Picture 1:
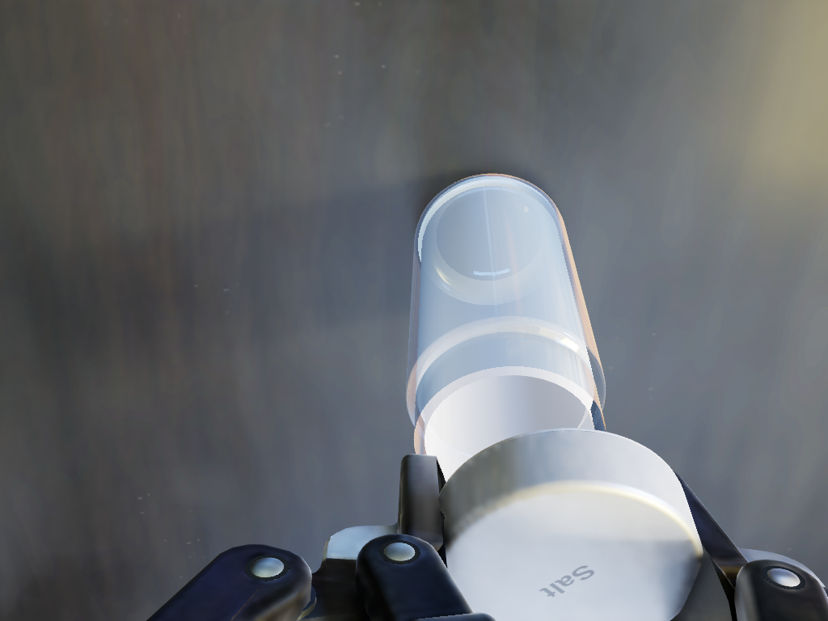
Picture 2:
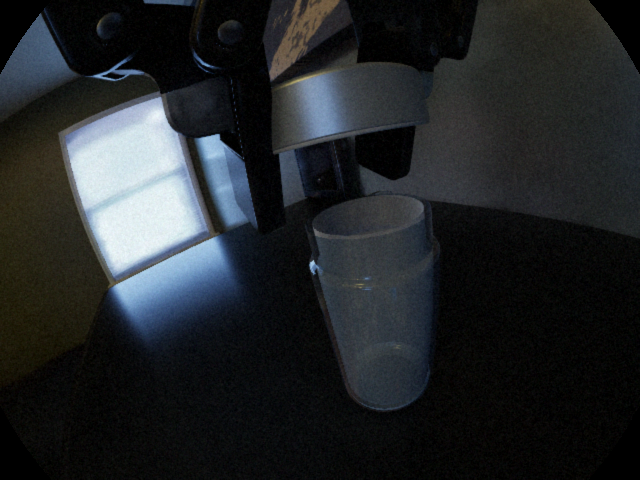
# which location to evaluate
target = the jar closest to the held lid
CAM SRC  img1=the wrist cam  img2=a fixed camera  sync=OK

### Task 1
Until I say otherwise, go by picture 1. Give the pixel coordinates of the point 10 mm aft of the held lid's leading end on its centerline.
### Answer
(565, 565)
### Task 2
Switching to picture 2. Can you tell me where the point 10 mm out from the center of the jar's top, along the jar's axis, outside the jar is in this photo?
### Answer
(368, 215)
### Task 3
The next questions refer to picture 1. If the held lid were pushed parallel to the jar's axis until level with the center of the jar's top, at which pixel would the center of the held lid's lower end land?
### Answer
(538, 392)
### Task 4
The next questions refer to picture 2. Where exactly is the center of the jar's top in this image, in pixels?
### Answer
(372, 244)
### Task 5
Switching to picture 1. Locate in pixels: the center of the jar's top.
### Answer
(505, 405)
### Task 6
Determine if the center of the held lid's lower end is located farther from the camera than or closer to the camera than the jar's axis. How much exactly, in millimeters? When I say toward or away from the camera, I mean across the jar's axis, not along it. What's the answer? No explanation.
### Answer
2.4 mm closer
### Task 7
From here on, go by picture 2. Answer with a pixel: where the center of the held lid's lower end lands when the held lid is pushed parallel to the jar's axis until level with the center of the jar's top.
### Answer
(366, 256)
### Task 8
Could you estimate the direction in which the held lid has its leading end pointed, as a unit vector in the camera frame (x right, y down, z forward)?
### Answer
[0.23, 0.89, 0.38]
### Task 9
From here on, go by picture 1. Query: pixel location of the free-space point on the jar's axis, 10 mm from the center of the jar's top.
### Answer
(508, 436)
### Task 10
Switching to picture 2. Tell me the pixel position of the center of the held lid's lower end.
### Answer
(343, 136)
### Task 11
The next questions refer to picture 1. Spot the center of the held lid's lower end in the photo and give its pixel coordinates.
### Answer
(557, 518)
